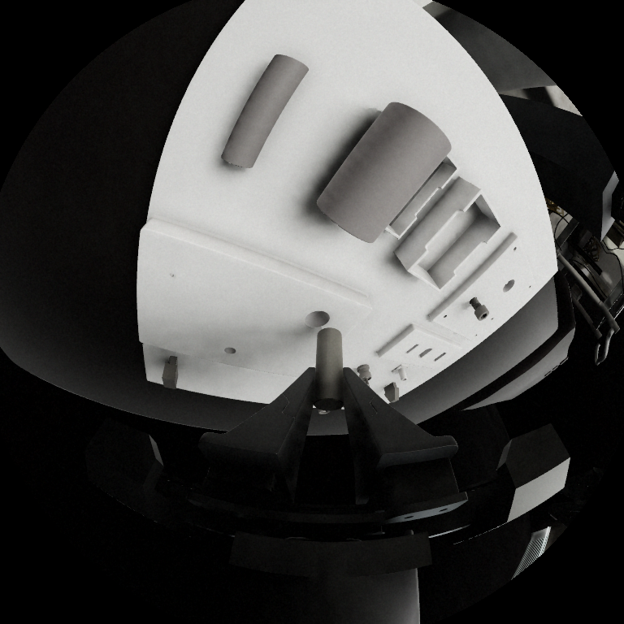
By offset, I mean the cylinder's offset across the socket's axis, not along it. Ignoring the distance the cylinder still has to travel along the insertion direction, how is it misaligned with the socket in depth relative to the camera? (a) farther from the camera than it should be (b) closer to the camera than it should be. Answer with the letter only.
a
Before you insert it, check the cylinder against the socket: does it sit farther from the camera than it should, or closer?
Farther
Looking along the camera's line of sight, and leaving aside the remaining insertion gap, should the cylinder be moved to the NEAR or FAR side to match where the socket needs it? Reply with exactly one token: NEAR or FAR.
NEAR
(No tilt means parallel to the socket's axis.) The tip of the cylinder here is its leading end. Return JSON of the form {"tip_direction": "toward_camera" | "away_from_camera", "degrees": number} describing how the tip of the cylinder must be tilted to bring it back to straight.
{"tip_direction": "toward_camera", "degrees": 6}
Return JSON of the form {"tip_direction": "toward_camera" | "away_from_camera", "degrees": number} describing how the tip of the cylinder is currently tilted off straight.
{"tip_direction": "away_from_camera", "degrees": 6}
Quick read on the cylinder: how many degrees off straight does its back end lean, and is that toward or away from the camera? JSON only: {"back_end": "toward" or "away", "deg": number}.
{"back_end": "toward", "deg": 6}
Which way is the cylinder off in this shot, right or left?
It's off to the right.
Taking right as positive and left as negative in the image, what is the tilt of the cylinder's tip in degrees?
10°
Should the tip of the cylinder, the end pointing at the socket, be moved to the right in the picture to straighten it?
No
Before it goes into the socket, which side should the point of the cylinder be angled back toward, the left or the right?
It should be angled back toward the left.
